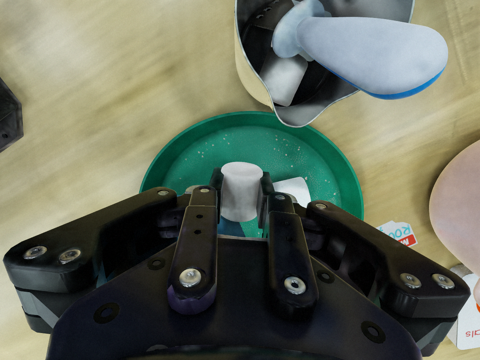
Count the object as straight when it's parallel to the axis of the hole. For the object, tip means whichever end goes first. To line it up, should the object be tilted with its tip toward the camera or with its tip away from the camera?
Tilt it 7.0° with its tip toward the camera.
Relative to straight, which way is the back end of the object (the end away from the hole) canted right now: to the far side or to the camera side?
Camera side
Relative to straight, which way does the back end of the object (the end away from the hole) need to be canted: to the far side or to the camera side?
Far side
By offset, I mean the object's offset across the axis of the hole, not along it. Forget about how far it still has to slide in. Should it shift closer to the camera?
Yes
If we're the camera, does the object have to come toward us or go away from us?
toward us
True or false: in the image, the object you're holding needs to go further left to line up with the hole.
True
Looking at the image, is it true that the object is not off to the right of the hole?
No
